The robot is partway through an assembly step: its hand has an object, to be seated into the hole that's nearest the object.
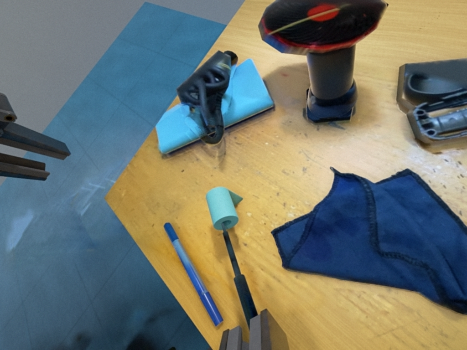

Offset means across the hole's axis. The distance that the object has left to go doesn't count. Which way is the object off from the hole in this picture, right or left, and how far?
Left, 3.5 mm

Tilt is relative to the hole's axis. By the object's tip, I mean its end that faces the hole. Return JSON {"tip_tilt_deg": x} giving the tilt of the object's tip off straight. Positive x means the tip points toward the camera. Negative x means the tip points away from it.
{"tip_tilt_deg": -3.3}

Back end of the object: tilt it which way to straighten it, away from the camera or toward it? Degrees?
Away from the camera, 3.3°

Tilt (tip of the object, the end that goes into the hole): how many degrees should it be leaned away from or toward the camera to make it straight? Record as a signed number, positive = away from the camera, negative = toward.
-3.3°

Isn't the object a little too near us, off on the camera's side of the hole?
Yes

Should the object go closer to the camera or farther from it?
Farther
